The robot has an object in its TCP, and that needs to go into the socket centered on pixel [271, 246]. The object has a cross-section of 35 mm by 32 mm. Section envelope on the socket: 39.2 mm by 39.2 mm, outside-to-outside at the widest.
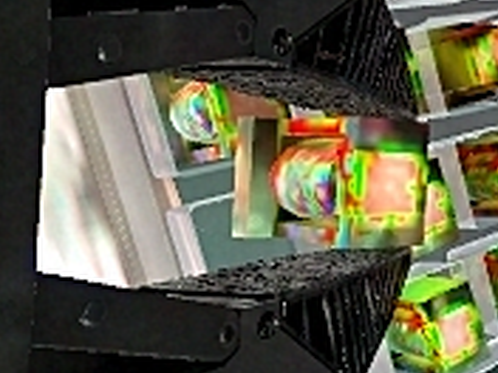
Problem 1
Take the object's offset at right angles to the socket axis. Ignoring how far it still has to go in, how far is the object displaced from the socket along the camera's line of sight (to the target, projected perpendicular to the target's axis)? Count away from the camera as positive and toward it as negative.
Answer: -7.7 mm
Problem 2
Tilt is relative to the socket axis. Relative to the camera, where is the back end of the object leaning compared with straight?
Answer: Away from the camera
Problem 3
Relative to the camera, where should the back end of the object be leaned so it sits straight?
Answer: Toward the camera
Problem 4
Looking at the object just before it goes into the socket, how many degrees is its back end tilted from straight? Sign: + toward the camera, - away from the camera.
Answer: -4.9°
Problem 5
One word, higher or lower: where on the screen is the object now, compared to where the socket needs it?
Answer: higher
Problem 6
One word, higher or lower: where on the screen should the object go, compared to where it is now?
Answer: lower
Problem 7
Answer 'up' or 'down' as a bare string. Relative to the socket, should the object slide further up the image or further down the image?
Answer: down
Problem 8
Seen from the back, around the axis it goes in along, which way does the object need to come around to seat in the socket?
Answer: Counterclockwise
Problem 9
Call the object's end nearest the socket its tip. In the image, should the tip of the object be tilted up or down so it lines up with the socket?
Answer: down
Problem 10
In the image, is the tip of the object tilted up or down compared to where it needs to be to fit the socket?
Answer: up
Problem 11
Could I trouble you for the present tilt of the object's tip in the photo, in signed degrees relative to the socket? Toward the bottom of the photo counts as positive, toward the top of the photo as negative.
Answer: -4.2°
